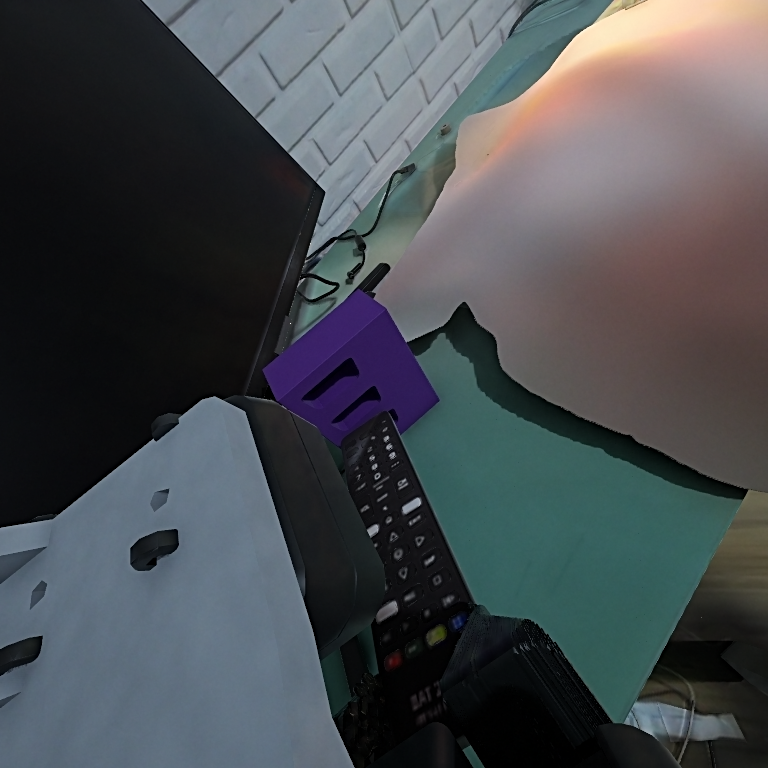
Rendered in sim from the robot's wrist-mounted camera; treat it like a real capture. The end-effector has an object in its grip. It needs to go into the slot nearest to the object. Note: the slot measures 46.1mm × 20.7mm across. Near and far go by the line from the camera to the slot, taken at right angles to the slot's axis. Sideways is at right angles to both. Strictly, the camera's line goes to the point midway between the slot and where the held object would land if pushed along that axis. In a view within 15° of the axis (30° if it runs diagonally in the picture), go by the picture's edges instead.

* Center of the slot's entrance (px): (357, 410)
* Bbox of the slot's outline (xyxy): [331, 386, 380, 430]
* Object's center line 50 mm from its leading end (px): (382, 474)
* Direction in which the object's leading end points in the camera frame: [-0.22, -0.45, 0.86]
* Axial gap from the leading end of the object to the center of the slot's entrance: 15 mm
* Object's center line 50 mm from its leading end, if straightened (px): (402, 476)
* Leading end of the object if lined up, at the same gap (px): (366, 421)
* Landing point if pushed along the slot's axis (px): (360, 419)
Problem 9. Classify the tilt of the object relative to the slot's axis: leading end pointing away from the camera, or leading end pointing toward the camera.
Away
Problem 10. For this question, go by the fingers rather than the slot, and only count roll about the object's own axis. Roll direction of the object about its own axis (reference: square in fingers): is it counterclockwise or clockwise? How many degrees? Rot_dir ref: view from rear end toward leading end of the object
Clockwise, 1°
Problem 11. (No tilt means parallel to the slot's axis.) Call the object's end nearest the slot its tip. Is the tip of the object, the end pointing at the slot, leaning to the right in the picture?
Yes
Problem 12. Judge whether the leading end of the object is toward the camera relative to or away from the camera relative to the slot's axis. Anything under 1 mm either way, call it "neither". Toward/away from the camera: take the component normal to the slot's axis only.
Away
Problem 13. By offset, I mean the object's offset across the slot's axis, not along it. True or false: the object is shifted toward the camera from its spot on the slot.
False
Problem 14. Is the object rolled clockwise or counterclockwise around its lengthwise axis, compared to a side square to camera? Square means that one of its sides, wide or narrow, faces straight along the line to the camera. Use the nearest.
Counterclockwise
